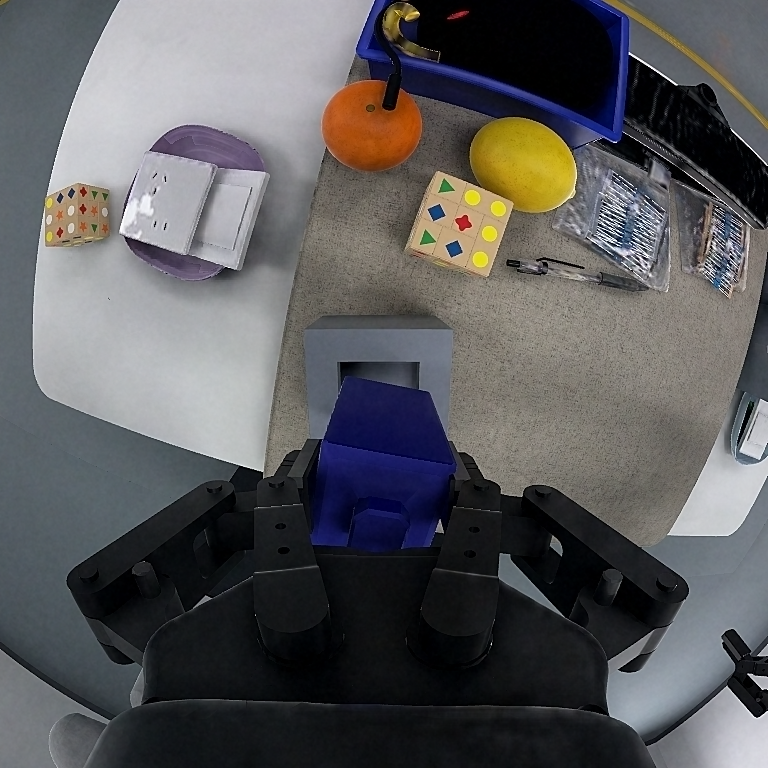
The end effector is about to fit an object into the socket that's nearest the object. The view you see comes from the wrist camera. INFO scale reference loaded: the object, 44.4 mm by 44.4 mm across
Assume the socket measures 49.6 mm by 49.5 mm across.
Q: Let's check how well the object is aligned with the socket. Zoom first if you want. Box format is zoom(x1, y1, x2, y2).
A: zoom(220, 290, 510, 580)
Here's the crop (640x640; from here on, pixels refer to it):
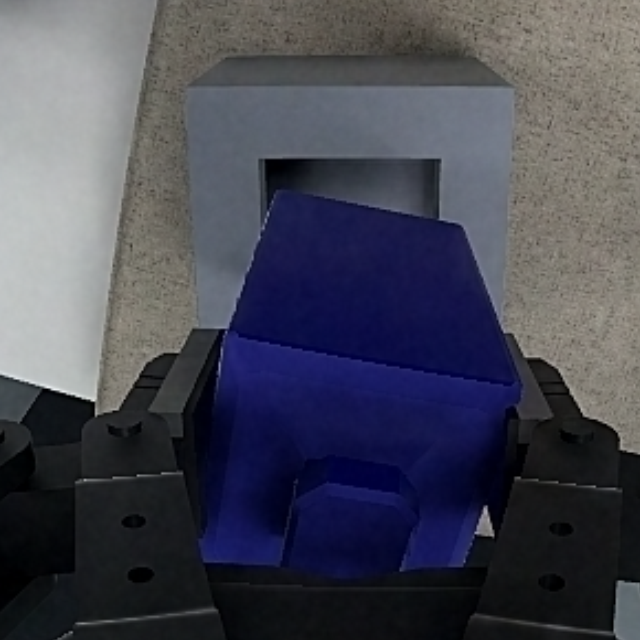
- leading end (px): (352, 293)
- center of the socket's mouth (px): (349, 244)
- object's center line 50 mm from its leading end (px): (349, 397)
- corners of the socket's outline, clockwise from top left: (257, 157), (441, 157), (435, 325), (264, 325)
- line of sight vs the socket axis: 19°
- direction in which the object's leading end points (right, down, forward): [0.00, -0.29, 0.96]
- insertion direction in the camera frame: [-0.01, -0.29, 0.96]
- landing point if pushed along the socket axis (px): (352, 245)

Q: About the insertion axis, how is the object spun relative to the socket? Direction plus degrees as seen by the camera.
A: CW 12°

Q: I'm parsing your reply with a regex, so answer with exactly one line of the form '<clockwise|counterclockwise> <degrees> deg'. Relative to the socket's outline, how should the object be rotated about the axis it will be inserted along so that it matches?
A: counterclockwise 12 deg

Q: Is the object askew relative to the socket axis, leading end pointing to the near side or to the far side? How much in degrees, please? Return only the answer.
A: 0°

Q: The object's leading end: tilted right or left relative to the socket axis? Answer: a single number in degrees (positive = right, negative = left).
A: 0

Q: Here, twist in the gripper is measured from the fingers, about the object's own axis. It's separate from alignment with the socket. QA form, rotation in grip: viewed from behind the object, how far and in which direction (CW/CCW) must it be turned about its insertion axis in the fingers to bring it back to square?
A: 11° CCW

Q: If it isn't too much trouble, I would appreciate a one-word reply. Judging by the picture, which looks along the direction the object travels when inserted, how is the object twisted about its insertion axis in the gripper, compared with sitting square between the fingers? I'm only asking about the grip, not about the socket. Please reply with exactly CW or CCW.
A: CW
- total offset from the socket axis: 0.8 mm
